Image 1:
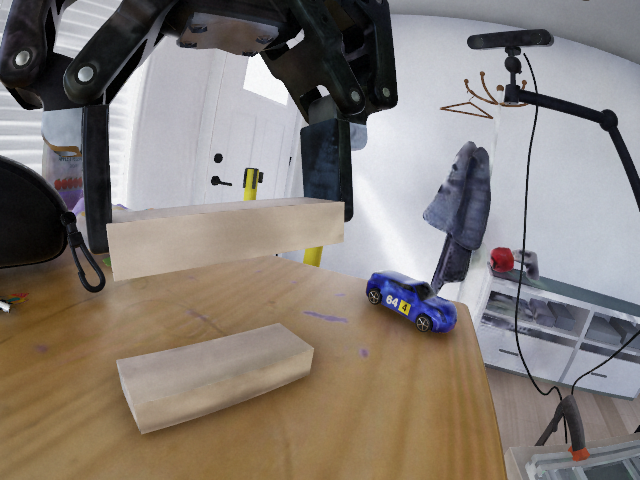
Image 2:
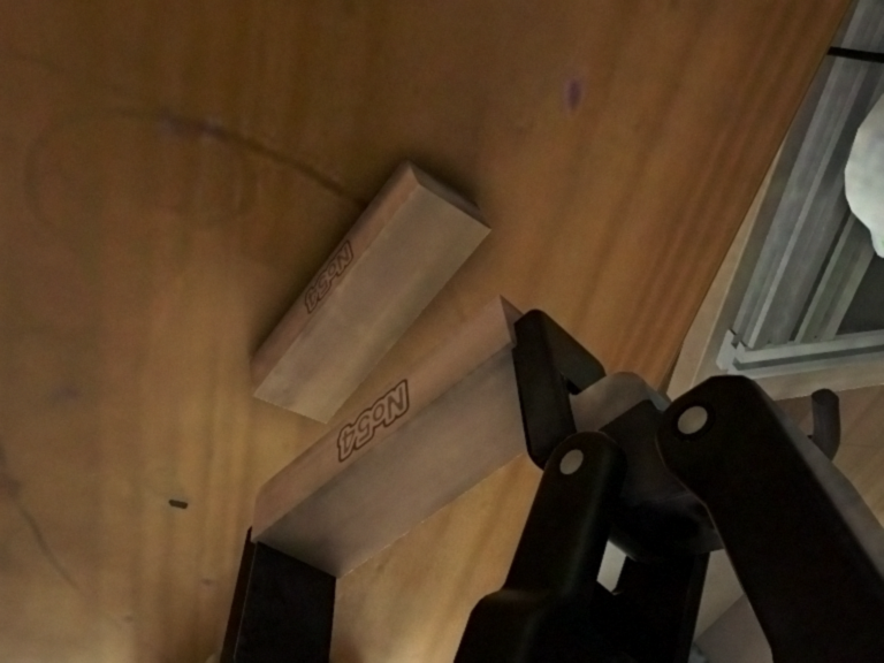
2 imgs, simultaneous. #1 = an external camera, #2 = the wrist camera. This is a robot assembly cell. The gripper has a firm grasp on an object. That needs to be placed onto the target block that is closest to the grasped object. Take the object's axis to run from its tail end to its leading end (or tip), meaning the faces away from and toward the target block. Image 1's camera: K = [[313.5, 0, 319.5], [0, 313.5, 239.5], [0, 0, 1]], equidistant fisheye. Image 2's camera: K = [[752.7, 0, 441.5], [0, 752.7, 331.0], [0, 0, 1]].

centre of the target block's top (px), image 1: (220,357)
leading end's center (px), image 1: (230,250)
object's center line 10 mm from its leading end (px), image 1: (228,220)
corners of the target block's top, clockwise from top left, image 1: (115,359), (279,321), (315,348), (132,406)
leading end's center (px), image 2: (408,426)
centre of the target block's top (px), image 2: (367,315)
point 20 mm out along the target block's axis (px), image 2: (381,364)
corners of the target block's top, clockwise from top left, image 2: (418,180), (494,229), (326,425), (249,396)
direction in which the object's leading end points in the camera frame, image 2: [-0.09, -0.62, 0.78]
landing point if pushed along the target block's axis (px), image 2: (374,313)
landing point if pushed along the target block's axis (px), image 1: (225,358)
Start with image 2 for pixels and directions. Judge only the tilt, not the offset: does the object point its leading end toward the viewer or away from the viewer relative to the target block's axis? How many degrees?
away, 2 deg
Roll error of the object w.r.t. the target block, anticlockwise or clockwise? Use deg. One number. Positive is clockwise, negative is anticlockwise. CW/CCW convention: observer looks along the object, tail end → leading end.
7
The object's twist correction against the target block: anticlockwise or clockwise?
The twist correction is anticlockwise.
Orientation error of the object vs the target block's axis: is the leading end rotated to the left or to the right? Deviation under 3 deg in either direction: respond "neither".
right
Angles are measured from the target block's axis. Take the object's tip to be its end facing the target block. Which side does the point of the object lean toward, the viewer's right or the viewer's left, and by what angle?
The viewer's right, 9°
